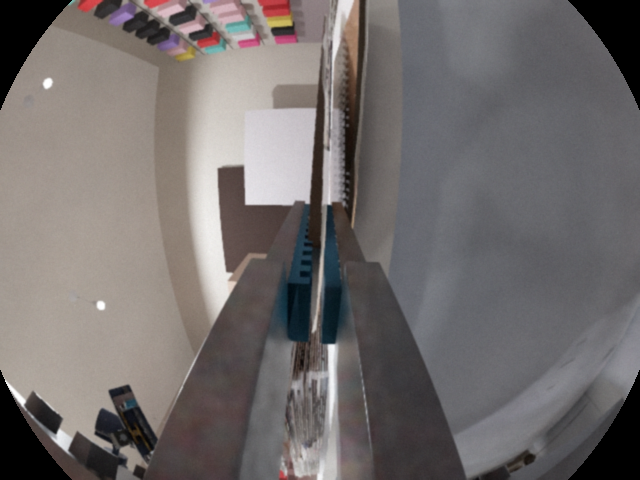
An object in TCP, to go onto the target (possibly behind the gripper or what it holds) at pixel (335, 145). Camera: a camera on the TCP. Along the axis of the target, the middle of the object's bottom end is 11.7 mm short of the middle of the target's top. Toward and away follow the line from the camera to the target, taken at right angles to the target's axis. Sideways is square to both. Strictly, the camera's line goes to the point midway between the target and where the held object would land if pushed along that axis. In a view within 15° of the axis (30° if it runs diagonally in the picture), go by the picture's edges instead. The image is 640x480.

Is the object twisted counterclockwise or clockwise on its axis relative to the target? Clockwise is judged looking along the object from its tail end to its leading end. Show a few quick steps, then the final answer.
Across its leading end, its midline runs from [320, 216] to [328, 45]
Matched to the target, that would run from [319, 246] to [327, 42]
So it's rolled about 27° clockwise
=> Clockwise
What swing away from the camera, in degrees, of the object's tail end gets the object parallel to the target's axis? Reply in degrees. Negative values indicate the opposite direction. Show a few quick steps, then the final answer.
If it were straight, the object would be seen about 90° from end-on
It's seen about 89° from end-on
Its tail end leans 90 - 89 = 1° toward the camera, so its leading end points away from the camera
=> 1
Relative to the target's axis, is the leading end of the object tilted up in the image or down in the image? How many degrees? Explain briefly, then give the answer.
Leading end at [323, 156]
10 mm back along its center line: [312, 156]
If it were straight, that would be at [312, 156]
The difference has a component of 0.1 px up in the image
At about 1.07 px/mm, that's 0.1 / 1.07 = 0.1 mm
Its tail end leans asin(0.1 / 10) = 1° that way, so its leading end points down in the image
=> Down, 1°
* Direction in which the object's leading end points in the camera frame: [1.00, 0.04, 0.01]
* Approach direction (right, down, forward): [1.00, 0.03, -0.01]
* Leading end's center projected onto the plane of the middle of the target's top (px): [335, 156]
